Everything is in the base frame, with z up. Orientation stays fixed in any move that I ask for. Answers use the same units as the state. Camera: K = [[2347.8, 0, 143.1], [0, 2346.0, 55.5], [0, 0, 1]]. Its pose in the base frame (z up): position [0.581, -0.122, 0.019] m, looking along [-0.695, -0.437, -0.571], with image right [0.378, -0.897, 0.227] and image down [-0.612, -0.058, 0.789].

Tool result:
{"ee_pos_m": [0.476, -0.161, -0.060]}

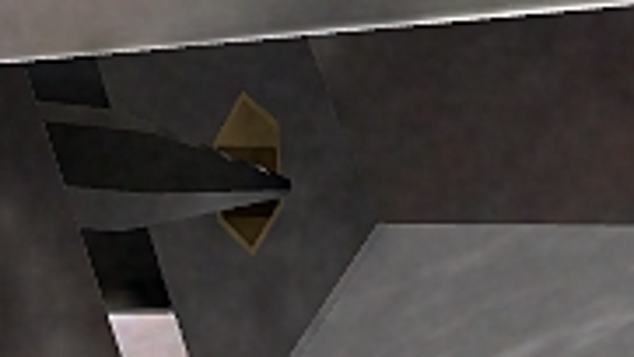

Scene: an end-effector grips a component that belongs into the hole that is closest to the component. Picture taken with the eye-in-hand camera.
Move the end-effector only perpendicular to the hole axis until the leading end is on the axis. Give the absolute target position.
[0.469, -0.161, -0.066]
